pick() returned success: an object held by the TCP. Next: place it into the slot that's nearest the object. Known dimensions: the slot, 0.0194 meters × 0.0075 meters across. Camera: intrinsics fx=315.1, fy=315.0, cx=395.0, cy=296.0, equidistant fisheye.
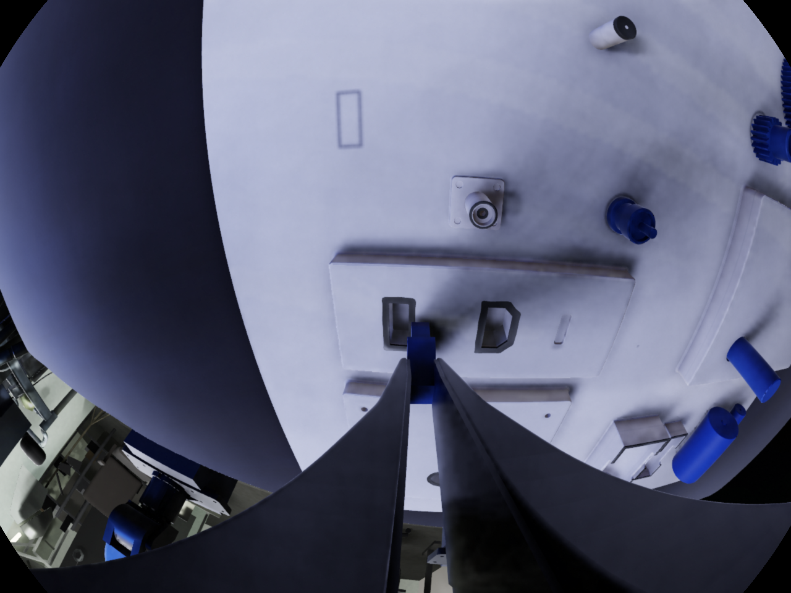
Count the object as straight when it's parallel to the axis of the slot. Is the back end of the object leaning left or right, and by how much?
Right, 5°
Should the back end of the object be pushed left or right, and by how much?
Left, 5°
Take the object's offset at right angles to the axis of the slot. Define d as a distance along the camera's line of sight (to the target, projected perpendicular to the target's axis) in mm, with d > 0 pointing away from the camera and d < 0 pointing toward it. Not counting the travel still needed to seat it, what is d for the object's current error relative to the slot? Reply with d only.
4.9
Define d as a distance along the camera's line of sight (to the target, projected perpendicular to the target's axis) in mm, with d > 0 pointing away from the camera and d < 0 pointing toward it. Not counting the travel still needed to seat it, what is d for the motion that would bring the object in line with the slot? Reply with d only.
-4.9
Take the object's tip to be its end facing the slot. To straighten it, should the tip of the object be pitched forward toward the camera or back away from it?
The tip should be pitched back away from the camera.
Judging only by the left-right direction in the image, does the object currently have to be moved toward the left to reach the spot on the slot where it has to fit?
Yes
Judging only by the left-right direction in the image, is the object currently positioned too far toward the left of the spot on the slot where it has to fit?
No
